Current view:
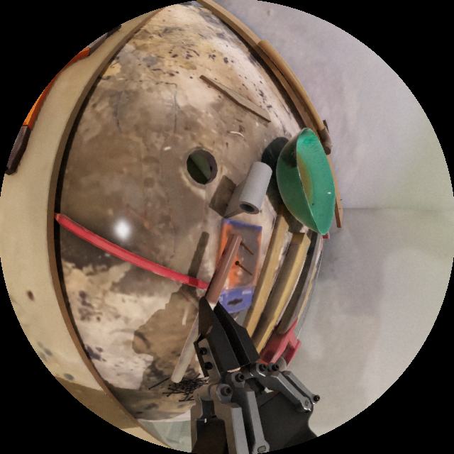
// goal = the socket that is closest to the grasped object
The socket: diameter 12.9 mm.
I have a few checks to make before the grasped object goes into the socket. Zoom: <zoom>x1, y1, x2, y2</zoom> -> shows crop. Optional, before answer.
<zoom>190, 190, 290, 290</zoom>
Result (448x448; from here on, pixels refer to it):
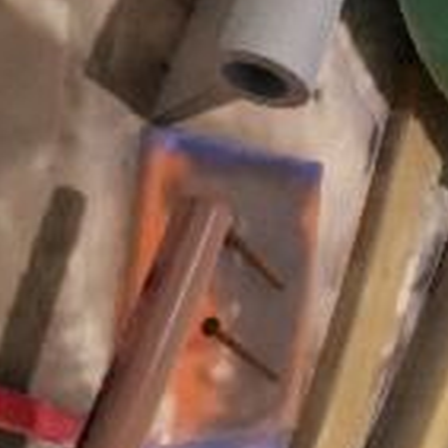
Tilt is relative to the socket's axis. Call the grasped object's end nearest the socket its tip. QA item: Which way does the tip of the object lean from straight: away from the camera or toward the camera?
The tip leans 6° toward the camera.
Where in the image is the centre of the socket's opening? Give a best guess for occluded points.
x=255, y=80
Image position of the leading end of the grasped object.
x=207, y=201
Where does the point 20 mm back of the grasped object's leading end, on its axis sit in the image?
x=165, y=309
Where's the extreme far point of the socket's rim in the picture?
x=250, y=93
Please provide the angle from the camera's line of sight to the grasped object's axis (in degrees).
82
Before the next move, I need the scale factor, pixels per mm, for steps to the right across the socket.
5.4
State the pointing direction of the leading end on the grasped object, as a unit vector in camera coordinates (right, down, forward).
[0.37, -0.92, 0.16]
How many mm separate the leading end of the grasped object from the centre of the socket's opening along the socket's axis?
24.6 mm
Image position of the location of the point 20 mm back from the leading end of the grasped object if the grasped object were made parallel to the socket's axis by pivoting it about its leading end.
x=165, y=309
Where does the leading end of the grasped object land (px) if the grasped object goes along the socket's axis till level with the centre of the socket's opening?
x=253, y=79
